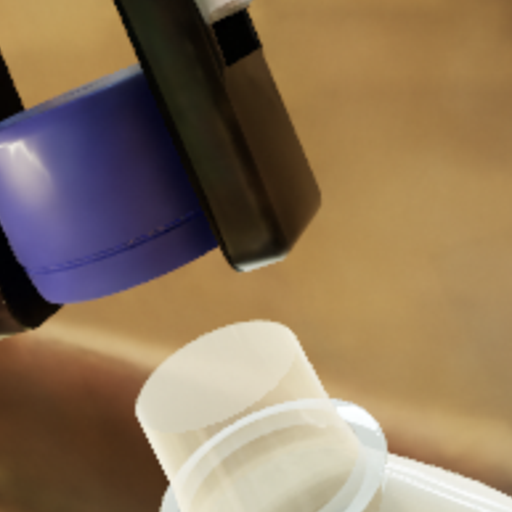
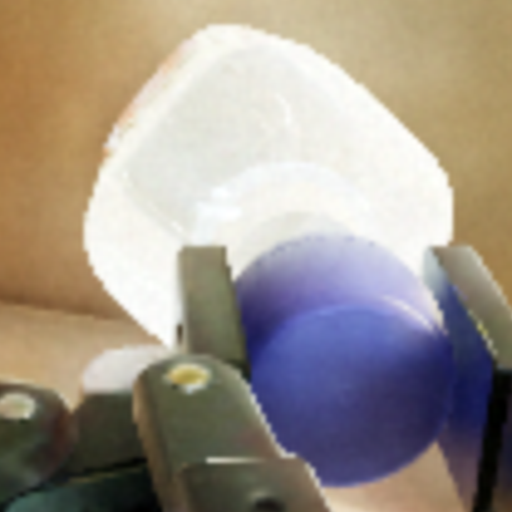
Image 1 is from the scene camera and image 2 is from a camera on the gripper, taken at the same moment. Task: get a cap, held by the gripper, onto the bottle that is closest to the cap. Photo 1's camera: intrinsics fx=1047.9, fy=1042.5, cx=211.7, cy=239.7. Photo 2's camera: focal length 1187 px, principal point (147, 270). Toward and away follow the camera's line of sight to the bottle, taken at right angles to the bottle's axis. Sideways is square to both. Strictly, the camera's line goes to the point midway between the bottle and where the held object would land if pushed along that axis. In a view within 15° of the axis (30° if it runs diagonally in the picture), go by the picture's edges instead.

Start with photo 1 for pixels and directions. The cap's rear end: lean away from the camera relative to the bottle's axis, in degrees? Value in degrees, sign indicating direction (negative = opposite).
9
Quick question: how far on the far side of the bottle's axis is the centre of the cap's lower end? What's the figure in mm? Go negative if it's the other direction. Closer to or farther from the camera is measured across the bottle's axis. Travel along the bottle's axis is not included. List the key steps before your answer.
Photo 1: leading end at (150, 252), bottle at (214, 373)
Photo 2: leading end at (321, 323), bottle at (299, 282)
Let g be the gap along the axis, d the offset away from photo 1's camera, and s the offset to the right in photo 1
s ≈ -0.1 mm
In photo 1 it looks 17.1 mm out along the axis: 0.88 g + 0.48 d = 17.1
In photo 2 it looks 6.5 mm out along the axis: 0.26 g + 0.97 d - 0.01 s = 6.5
Solving: g = 18.5 mm, d = 1.7 mm
So: 1.7
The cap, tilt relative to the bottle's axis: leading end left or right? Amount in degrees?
left, 4 degrees
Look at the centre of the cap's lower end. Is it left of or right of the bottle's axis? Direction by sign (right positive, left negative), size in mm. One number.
-0.1
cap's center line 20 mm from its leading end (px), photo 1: (85, 105)
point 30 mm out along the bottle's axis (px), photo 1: (112, 178)
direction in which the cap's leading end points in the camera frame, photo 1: [0.38, 0.90, 0.22]
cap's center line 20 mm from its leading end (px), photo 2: (343, 390)
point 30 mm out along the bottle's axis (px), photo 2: (326, 335)
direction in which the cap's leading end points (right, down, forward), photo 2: [-0.01, -0.38, 0.92]
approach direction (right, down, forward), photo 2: [0.00, -0.22, 0.97]
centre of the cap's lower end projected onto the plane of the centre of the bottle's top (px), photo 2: (304, 292)
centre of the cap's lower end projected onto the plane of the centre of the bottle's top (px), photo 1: (211, 368)
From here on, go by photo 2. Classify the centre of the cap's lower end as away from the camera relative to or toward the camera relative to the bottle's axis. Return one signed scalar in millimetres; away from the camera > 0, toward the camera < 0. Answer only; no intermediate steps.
1.7
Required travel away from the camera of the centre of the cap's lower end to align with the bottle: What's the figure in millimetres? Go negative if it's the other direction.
-1.7
